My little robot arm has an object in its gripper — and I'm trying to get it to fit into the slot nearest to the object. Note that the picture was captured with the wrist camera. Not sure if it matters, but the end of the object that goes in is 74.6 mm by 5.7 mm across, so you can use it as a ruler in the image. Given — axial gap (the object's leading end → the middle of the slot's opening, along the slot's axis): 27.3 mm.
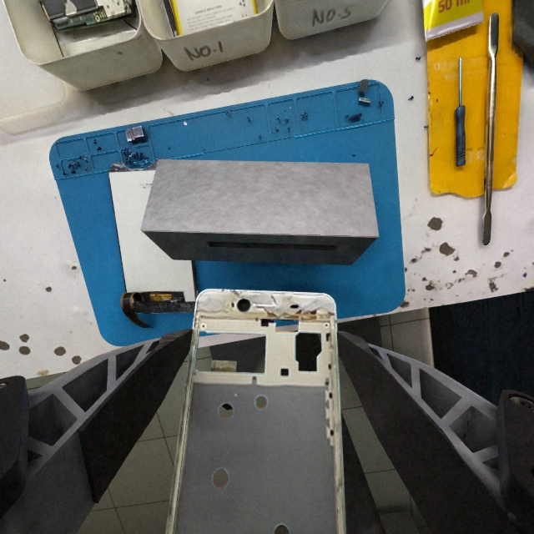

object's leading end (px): (266, 291)
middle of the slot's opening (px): (272, 246)
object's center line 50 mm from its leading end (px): (262, 393)
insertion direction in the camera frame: [0.04, -0.94, 0.34]
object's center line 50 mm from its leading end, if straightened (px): (262, 394)
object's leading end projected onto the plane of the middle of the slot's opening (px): (268, 246)

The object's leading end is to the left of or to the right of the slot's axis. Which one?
left

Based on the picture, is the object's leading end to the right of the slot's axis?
no

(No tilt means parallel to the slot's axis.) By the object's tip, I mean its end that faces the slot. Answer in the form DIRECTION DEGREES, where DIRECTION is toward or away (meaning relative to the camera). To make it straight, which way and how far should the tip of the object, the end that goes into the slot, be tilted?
away 3

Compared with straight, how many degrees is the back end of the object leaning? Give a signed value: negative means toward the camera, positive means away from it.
+3°

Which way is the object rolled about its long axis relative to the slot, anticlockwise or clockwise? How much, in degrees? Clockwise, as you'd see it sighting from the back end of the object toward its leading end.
clockwise, 2 deg

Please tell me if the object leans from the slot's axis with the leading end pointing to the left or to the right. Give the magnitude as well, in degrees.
0 deg

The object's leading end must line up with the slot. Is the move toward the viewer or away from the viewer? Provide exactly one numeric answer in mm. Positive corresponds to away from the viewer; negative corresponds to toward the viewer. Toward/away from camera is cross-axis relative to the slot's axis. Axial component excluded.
-0.5
